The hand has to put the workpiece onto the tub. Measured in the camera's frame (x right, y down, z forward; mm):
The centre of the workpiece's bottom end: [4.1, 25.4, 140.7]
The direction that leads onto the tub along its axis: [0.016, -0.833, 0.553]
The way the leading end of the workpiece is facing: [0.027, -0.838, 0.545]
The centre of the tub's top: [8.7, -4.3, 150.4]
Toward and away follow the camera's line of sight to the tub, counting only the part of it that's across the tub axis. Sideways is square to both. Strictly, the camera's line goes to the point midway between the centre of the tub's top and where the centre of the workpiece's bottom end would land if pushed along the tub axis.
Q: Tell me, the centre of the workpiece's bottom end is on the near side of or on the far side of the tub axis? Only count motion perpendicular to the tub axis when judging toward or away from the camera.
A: far side
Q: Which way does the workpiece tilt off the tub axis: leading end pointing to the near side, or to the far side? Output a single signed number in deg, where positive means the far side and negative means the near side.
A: -1
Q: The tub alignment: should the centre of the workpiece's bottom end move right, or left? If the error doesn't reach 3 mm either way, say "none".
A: right
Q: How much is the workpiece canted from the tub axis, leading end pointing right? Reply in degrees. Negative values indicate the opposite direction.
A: 1
